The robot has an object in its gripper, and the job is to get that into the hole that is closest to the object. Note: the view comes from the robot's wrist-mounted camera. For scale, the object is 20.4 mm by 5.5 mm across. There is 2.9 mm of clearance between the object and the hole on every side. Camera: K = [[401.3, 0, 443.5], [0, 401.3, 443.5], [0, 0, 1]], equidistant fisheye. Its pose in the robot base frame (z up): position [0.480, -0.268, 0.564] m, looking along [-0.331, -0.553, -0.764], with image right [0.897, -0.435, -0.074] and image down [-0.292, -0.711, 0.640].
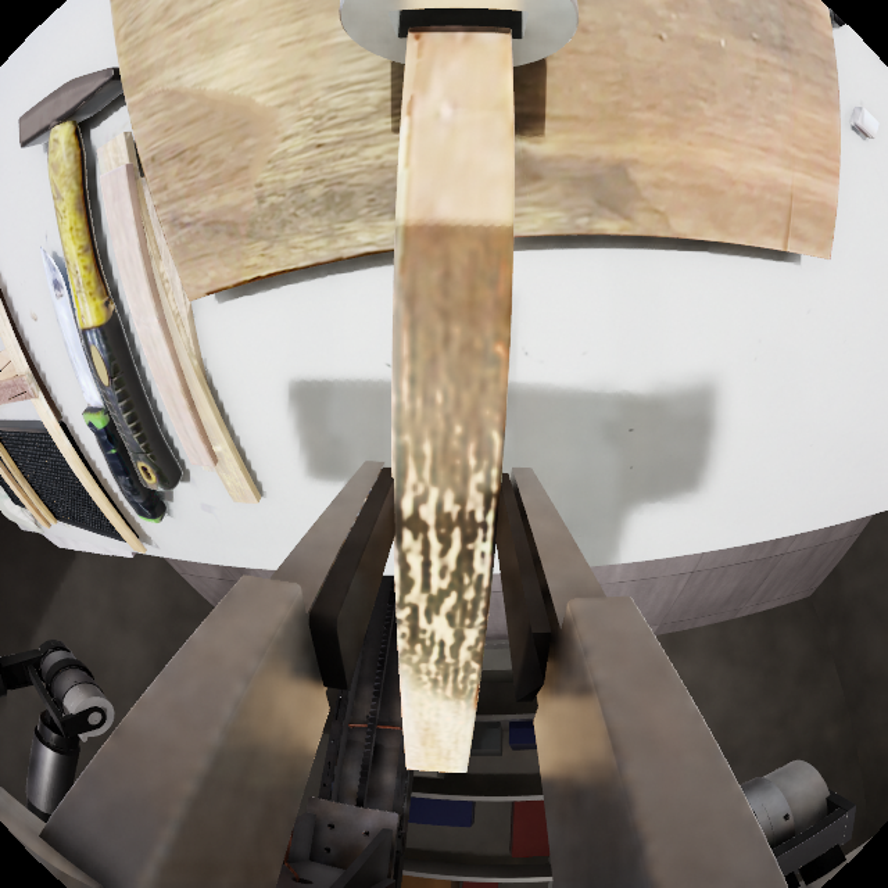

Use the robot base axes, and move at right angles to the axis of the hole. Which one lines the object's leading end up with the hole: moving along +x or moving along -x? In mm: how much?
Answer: +x, 0.4 mm
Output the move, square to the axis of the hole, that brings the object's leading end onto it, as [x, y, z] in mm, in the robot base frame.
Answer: [0.4, 0.9, 3.5]
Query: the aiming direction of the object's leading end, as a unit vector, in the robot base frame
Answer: [0.40, 0.82, -0.41]
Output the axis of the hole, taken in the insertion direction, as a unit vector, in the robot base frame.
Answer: [0.43, 0.86, -0.28]
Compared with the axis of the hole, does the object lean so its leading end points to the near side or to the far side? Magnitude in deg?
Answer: far side, 7.7 degrees
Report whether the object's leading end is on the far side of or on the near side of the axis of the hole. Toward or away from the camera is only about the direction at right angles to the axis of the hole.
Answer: far side
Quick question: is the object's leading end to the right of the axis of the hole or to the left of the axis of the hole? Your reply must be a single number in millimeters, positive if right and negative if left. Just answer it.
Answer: 0.3
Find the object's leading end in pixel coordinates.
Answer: [459, 32]
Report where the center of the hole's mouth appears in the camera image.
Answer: [458, 22]
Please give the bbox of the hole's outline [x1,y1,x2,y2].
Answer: [387, 11, 529, 39]
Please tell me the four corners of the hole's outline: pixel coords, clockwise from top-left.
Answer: [387, 11], [529, 11], [523, 39], [397, 38]
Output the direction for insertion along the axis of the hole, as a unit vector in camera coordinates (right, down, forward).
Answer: [0.03, -0.91, -0.40]
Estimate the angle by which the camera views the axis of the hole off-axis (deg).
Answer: 53.6 degrees
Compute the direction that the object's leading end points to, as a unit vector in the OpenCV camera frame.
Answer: [0.03, -0.96, -0.28]
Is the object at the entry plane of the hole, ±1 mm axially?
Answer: yes
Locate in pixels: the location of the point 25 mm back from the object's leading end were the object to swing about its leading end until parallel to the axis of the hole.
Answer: [457, 129]
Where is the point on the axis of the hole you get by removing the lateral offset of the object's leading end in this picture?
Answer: [458, 24]
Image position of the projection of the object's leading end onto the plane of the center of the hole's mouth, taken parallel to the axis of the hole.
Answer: [459, 31]
